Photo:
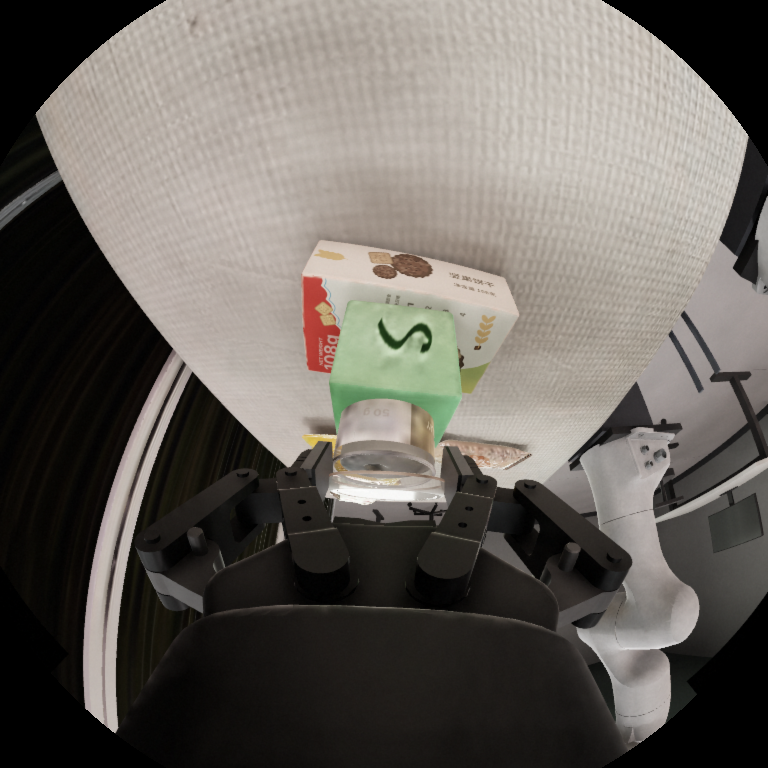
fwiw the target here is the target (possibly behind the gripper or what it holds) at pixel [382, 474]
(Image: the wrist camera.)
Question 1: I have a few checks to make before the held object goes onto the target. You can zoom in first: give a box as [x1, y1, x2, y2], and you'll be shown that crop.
[260, 330, 480, 550]
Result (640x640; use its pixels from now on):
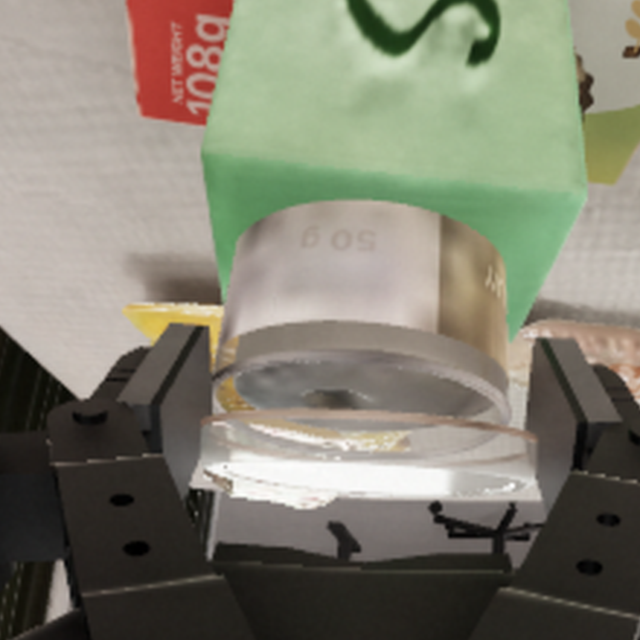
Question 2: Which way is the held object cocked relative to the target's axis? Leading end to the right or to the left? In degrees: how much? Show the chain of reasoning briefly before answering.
Leading end at (370, 440)
10 mm back along its center line: (367, 493)
If it were straight, that would be at (366, 492)
The difference has a component of 0.8 px to the right
At about 5.57 px/mm, that's 0.8 / 5.57 = 0.1 mm
Its tail end leans asin(0.1 / 10) = 1° that way, so its leading end points to the left
Answer: 1 degree left
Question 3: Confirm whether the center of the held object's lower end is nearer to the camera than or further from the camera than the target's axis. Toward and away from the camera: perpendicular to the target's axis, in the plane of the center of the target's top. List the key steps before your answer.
Leading end at (370, 440), target at (357, 418)
Gap along the axis ≈ 6.0 mm
Pushed straight on, it lands at (372, 410)
Its miss has a component of 9.7 px nearer to the camera
Scale that way ≈ 1.71 px/mm
Offset = 9.7 / 1.71 = 5.7 mm
Answer: nearer
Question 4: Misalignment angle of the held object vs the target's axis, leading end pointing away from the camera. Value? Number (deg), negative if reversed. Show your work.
Leading end at (370, 440)
10 mm back along its center line: (367, 493)
If it were straight, that would be at (366, 492)
The difference has a component of 2.1 px further from the camera
At about 1.32 px/mm, that's 2.1 / 1.32 = 1.6 mm
Its tail end leans asin(1.6 / 10) = 9° that way, so its leading end points nearer to the camera
Answer: -9
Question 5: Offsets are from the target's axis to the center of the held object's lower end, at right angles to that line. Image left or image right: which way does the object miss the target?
Image right
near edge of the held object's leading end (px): (374, 410)
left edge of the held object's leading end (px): (199, 427)
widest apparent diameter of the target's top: 309 px
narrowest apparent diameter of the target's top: 100 px
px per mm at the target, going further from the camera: 1.7
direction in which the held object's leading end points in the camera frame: [0.06, -0.89, 0.45]
